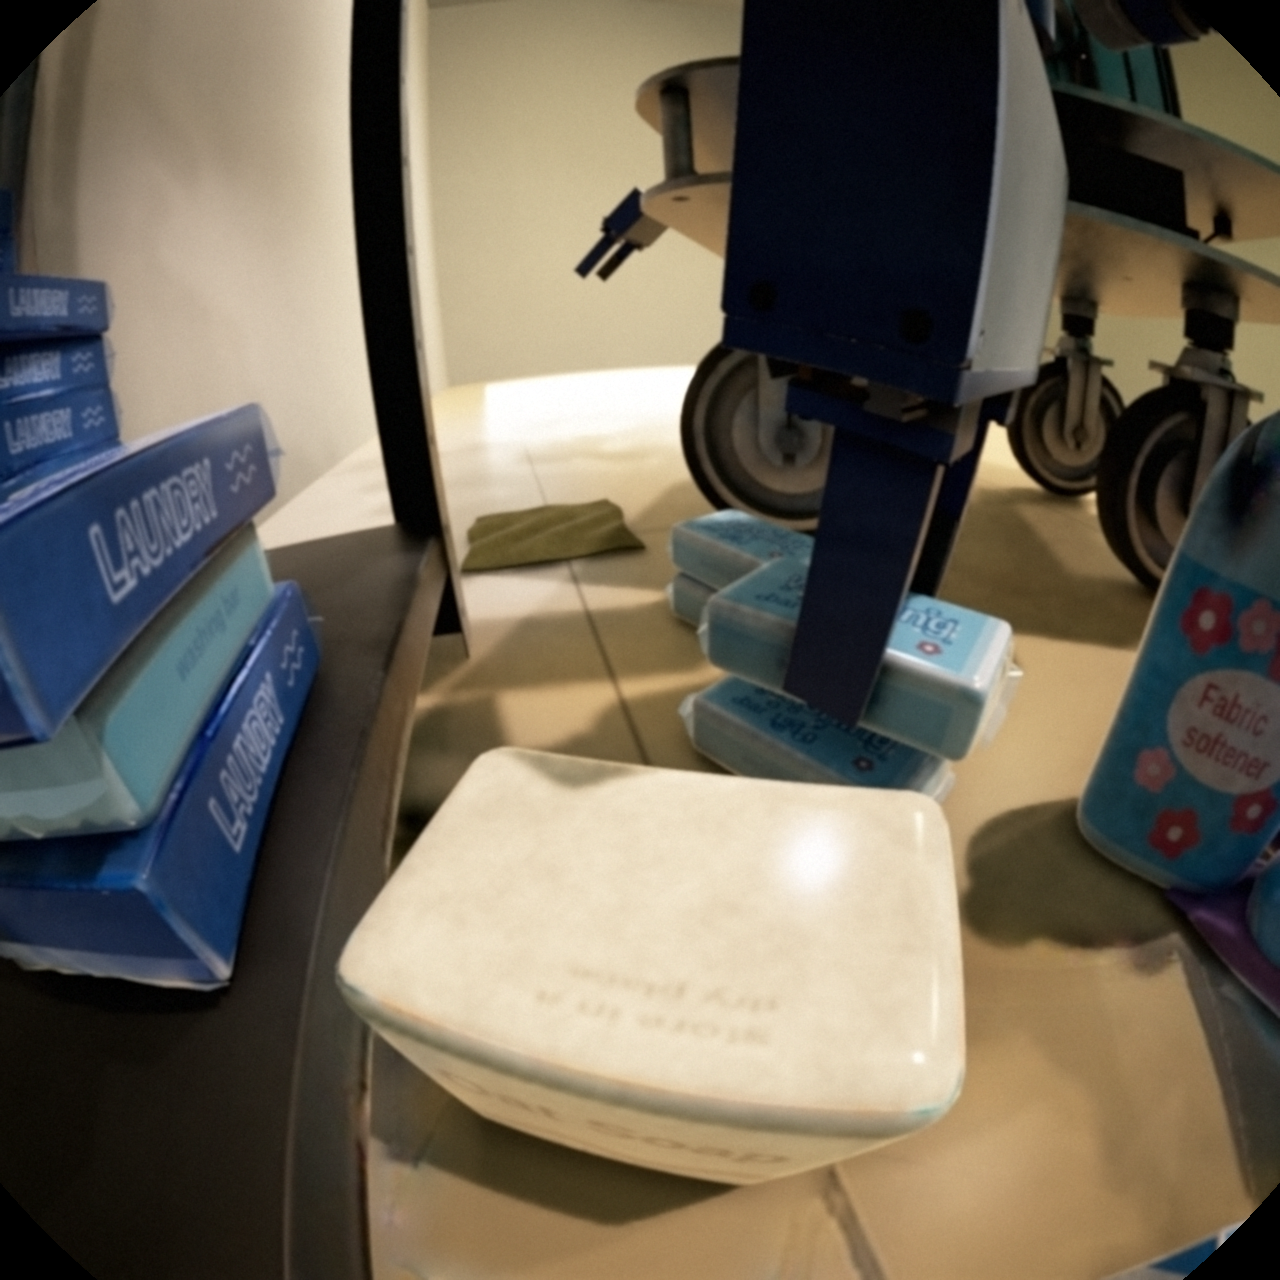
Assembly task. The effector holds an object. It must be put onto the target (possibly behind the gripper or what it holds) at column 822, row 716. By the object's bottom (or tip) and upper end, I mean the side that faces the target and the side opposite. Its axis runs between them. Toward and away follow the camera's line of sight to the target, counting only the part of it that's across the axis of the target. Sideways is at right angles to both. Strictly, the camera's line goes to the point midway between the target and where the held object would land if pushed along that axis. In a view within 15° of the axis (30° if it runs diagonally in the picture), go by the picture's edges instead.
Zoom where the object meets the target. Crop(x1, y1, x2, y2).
crop(560, 470, 1070, 980)
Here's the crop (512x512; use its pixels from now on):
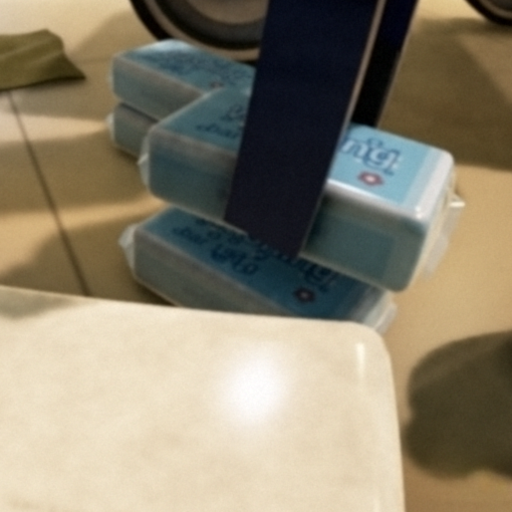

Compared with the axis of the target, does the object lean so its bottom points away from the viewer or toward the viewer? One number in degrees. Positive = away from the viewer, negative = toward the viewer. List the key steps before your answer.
Bottom at (295, 211)
10 mm back along its center line: (298, 186)
If it were straight, that would be at (299, 186)
The difference has a component of 0.1 px toward the viewer
At about 1.48 px/mm, that's 0.1 / 1.48 = 0.1 mm
Its upper end leans asin(0.1 / 10) = 1° that way, so its bottom points away from the viewer
Answer: 1

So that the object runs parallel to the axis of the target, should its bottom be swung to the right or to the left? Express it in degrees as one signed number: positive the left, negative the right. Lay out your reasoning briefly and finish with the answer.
Bottom at (295, 211)
10 mm back along its center line: (298, 186)
If it were straight, that would be at (299, 186)
The difference has a component of 0.1 px to the left
At about 2.86 px/mm, that's 0.1 / 2.86 = 0.0 mm
Its upper end leans asin(0.0 / 10) = 0° that way
Answer: 0

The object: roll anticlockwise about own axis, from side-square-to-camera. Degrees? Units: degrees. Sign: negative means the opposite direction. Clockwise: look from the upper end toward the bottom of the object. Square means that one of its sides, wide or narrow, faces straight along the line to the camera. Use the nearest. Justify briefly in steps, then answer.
Across its bottom, its midline runs from (183, 171) to (419, 257)
Square to the camera, that would run from (166, 189) to (423, 232)
So it's rolled about 19° clockwise
Answer: -19

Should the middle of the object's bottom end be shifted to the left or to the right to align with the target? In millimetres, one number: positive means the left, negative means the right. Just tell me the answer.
9.4

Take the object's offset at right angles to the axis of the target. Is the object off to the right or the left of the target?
It's off to the right.

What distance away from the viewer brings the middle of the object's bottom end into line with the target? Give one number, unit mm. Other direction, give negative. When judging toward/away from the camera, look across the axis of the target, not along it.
6.7

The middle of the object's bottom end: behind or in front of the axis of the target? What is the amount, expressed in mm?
In front, 6.7 mm

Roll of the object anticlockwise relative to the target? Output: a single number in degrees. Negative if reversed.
7

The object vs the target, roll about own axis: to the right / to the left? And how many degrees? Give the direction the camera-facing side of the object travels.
Right, 7 degrees
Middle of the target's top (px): (263, 247)
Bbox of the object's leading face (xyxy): [146, 147, 434, 299]
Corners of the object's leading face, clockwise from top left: (146, 198), (215, 147), (434, 222), (400, 299)
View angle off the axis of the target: 53 degrees
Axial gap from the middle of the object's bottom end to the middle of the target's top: 22.9 mm
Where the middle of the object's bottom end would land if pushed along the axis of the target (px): (285, 262)
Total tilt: 0 degrees
